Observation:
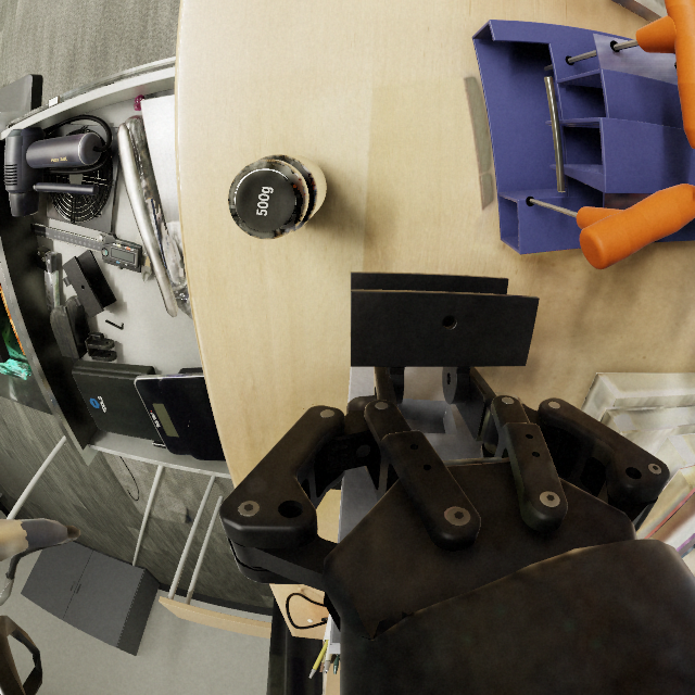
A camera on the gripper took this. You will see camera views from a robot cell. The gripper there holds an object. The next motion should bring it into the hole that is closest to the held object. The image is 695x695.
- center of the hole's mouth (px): [418, 415]
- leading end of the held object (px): [422, 400]
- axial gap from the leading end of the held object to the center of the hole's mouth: 11 mm
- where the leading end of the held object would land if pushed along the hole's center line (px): [417, 418]
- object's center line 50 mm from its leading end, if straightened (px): [443, 305]
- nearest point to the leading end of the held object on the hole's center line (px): [422, 397]
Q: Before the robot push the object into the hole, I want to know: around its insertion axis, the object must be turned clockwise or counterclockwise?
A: Clockwise
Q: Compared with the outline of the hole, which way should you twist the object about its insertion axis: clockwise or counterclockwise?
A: Twist it clockwise.
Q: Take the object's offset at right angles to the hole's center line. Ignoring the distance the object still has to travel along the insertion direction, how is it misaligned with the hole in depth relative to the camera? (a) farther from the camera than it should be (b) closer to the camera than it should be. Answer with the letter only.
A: b
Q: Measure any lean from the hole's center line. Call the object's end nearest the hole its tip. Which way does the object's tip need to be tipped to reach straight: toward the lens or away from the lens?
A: Away from the lens, by 5°.
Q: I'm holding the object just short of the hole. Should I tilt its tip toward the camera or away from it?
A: Away from the camera.
